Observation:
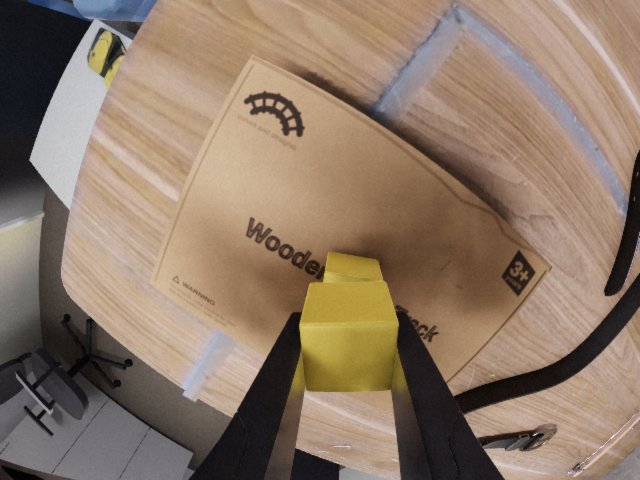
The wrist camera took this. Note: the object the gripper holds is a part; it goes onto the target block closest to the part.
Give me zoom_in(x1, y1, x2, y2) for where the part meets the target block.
zoom_in(240, 190, 480, 430)
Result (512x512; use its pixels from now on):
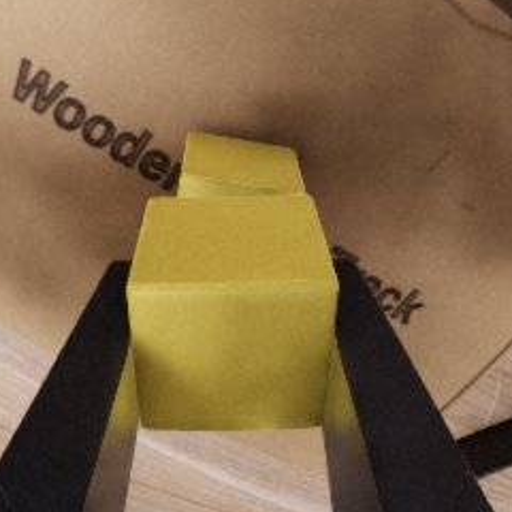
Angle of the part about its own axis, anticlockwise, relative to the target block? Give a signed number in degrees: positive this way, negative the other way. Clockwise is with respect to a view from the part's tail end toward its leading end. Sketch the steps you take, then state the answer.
Across its leading end, its midline runs from (152, 265) to (308, 262)
Matched to the target block, that would run from (153, 252) to (306, 276)
So it's rolled about 12° anticlockwise
Answer: 12
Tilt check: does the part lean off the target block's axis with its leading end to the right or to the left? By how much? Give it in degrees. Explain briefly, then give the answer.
Leading end at (230, 265)
20 mm back along its center line: (232, 341)
If it were straight, that would be at (230, 343)
The difference has a component of 1.5 px to the right
At about 7.48 px/mm, that's 1.5 / 7.48 = 0.2 mm
Its tail end leans asin(0.2 / 20) = 1° that way, so its leading end points to the left
Answer: left, 1°
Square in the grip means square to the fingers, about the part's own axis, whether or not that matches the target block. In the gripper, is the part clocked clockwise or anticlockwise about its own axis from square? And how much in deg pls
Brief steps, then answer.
Across its leading end, its midline runs from (152, 265) to (308, 262)
Square in the fingers, that would run from (152, 264) to (308, 263)
So it's rolled about 1° anticlockwise
Answer: anticlockwise, 1°
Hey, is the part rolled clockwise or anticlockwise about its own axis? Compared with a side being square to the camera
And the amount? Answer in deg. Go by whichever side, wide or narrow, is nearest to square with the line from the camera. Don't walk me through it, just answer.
clockwise, 1°
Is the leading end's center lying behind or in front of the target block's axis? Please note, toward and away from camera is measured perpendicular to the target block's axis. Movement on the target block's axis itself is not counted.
in front
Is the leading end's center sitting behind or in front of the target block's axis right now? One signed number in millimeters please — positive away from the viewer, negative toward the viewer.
-9.6
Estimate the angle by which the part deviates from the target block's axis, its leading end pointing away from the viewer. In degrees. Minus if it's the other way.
1
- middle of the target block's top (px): (232, 240)
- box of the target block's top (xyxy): [161, 173, 309, 299]
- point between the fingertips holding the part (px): (217, 277)
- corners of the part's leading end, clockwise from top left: (147, 195), (312, 192), (304, 324), (156, 327)
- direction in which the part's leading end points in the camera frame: [0.07, -0.29, 0.95]
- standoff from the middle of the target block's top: 24.5 mm
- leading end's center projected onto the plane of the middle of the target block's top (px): (230, 198)
